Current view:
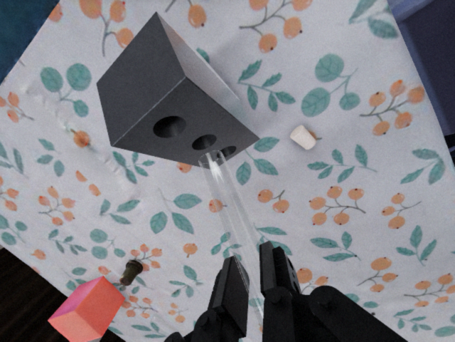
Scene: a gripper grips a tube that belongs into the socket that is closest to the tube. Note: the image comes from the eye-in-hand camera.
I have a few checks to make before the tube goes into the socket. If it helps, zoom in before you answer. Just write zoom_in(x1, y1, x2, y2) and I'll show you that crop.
zoom_in(140, 120, 280, 260)
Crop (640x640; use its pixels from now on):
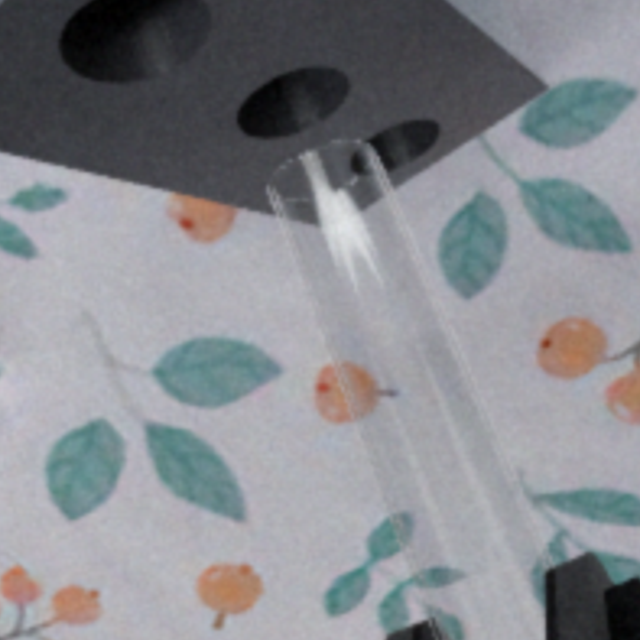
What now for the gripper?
Move the tube 1 mm toward the viewer. Then slide it straight in.
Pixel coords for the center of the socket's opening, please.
x=294, y=104
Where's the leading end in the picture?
x=322, y=171
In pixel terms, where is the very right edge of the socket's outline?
x=349, y=81
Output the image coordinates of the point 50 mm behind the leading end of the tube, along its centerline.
x=434, y=450
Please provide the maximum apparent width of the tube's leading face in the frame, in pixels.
115 px
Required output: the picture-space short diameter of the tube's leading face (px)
49 px
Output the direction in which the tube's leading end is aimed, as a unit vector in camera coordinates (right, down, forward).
[-0.37, -0.87, 0.33]
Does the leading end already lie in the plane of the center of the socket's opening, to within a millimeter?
No
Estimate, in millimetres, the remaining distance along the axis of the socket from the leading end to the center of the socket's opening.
13 mm
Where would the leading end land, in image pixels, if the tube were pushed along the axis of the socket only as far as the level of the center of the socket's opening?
x=294, y=108
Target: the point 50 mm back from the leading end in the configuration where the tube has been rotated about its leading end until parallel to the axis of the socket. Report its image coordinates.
x=441, y=447
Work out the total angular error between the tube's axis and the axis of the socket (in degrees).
1 degree
